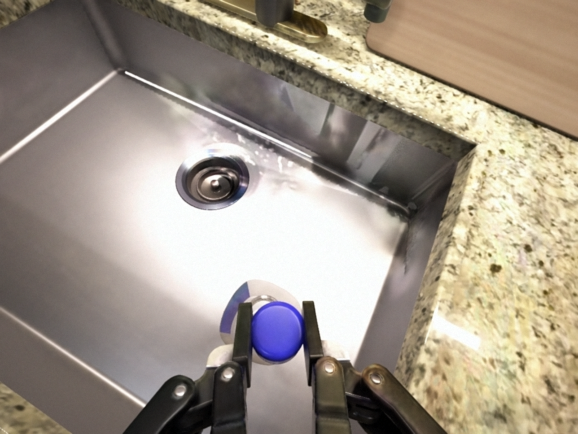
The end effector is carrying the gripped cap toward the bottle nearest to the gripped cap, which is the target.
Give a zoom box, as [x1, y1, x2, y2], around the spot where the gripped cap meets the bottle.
[210, 250, 360, 400]
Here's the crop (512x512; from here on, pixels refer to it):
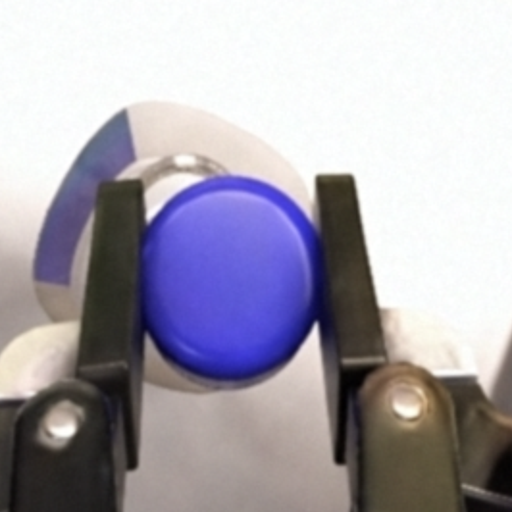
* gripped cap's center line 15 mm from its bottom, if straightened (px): [234, 292]

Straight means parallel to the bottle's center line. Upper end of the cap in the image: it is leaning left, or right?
left
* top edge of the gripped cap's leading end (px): [230, 205]
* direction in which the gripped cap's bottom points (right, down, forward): [-0.04, 0.55, 0.84]

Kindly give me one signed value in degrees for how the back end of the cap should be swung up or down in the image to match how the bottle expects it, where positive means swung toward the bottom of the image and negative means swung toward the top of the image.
+9°

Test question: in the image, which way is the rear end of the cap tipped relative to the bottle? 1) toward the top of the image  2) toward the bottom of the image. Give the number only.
1
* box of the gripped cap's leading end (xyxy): [143, 205, 314, 390]
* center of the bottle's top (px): [184, 218]
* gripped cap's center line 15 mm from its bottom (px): [230, 277]

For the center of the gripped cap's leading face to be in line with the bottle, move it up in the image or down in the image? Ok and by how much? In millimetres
14 mm up
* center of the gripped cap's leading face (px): [229, 293]
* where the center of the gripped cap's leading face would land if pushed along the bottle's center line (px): [223, 294]
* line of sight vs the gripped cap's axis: 9°

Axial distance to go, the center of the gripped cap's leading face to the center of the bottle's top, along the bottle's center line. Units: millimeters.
Can't tell exactly when looking along the axis: roughly 18 to 38 mm. A side view would help.
